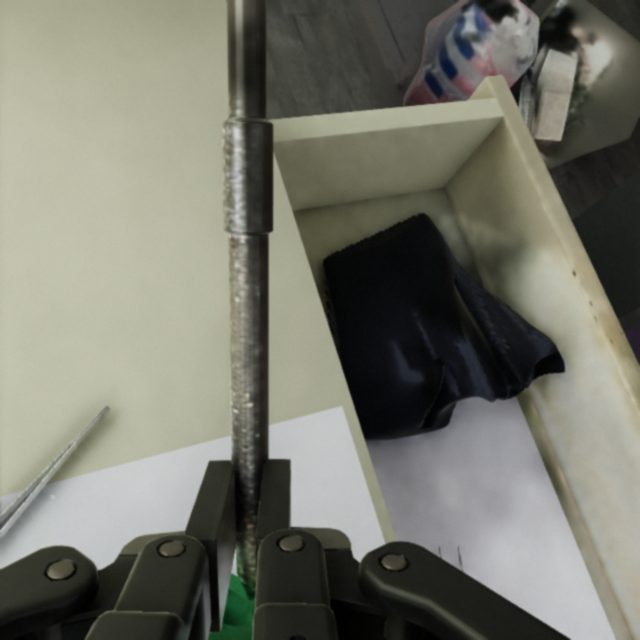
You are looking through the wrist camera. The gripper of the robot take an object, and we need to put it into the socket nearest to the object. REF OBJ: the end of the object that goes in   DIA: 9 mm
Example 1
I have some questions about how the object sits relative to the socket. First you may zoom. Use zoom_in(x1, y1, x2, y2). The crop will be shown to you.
zoom_in(150, 440, 350, 640)
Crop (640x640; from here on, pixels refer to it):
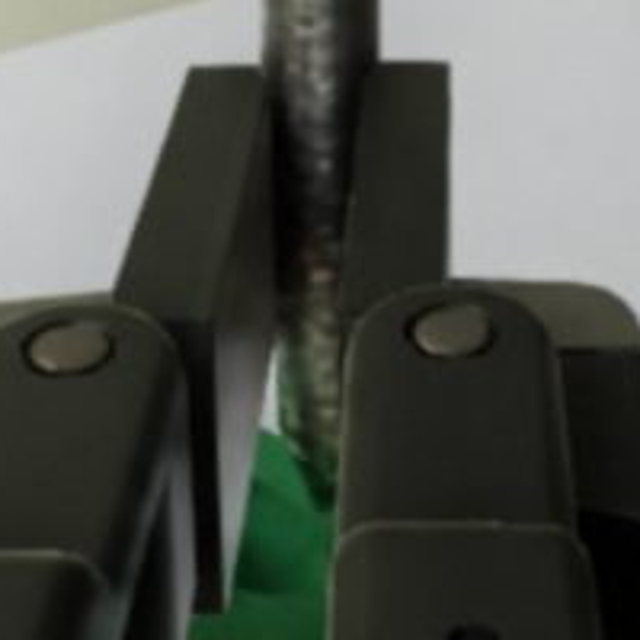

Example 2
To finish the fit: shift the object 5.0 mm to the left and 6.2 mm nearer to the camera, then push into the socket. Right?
Not yet. Swing the object's tail end 24° to the right and 10° further from the camera, pivoting on its leading end. Then make that move, and slide it straight in.
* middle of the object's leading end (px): (323, 509)
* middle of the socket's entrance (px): (243, 528)
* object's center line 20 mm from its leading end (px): (322, 291)
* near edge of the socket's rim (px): (216, 577)
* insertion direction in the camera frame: [-0.45, 0.88, 0.12]
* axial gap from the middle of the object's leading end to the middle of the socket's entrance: 1.1 mm
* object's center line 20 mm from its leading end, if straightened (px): (431, 304)
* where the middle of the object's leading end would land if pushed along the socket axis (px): (317, 520)
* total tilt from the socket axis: 26°
